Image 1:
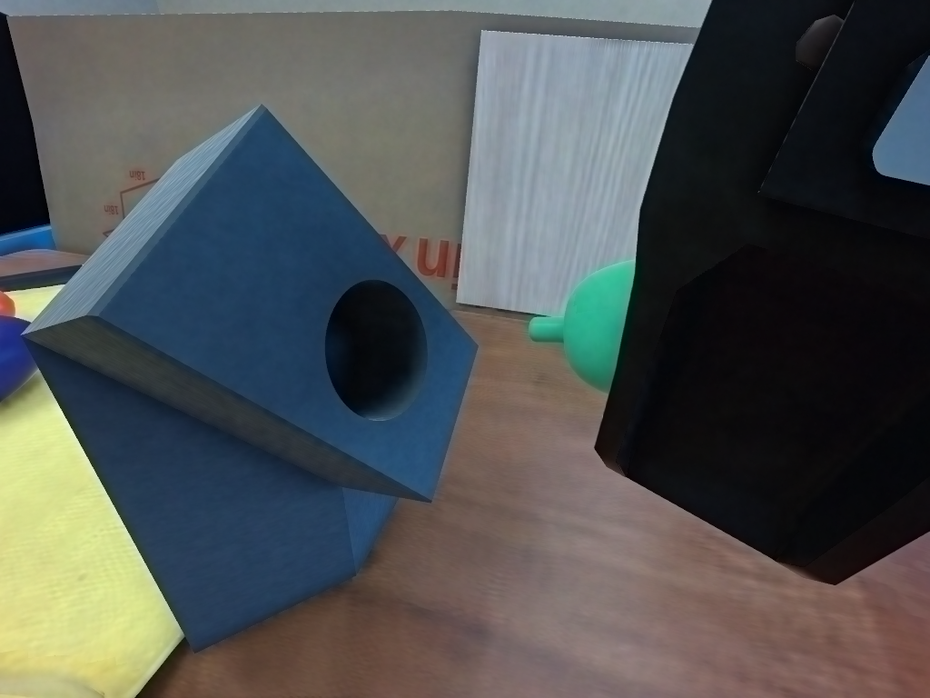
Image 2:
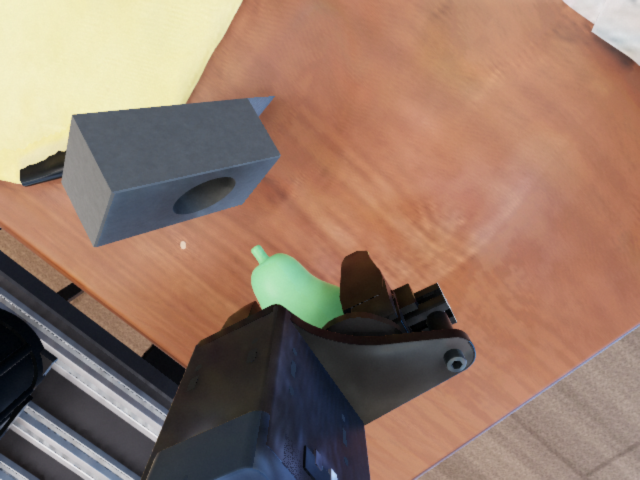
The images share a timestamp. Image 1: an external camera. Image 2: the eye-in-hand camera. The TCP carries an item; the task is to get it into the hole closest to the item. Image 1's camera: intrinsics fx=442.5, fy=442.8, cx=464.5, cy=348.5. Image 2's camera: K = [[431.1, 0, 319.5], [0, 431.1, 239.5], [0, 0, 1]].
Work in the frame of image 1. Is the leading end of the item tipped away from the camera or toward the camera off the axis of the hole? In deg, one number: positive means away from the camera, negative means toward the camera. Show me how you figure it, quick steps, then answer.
Leading end at (531, 329)
10 mm back along its center line: (590, 330)
If it were straight, that would be at (588, 324)
The difference has a component of 2.2 px away from the camera
At about 2.08 px/mm, that's 2.2 / 2.08 = 1.1 mm
Its back end leans asin(1.1 / 10) = 6° that way, so its leading end points toward the camera
=> -6
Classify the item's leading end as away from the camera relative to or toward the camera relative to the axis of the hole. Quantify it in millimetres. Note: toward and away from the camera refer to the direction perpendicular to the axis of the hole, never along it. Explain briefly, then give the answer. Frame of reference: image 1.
Image 1: leading end at (531, 329), hole at (382, 349)
Image 2: leading end at (254, 247), hole at (204, 196)
Let g be the gap along the axis, d the offset away from image 1's camera, and s the offset downward in image 1
s ≈ -1.4 mm
In image 1 it looks 25.4 mm out along the axis: 0.71 g + 0.71 d + 0.01 s = 25.4
In image 2 it looks 7.4 mm across the axis (right is positive): 1.0 d + 0.09 s = 7.4
Solving: g = 28.3 mm, d = 7.5 mm
=> Away, 7.5 mm
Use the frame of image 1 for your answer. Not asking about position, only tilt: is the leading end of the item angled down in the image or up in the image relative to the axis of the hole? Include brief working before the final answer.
Leading end at (531, 329)
10 mm back along its center line: (590, 330)
If it were straight, that would be at (588, 324)
The difference has a component of 6.0 px down in the image
At about 6.22 px/mm, that's 6.0 / 6.22 = 1.0 mm
Its back end leans asin(1.0 / 10) = 6° that way, so its leading end points up in the image
=> Up
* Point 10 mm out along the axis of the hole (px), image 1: (422, 346)
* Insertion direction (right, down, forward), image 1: [-0.82, 0.06, 0.57]
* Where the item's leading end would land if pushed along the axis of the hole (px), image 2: (220, 186)
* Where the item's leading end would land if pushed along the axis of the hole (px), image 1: (408, 340)
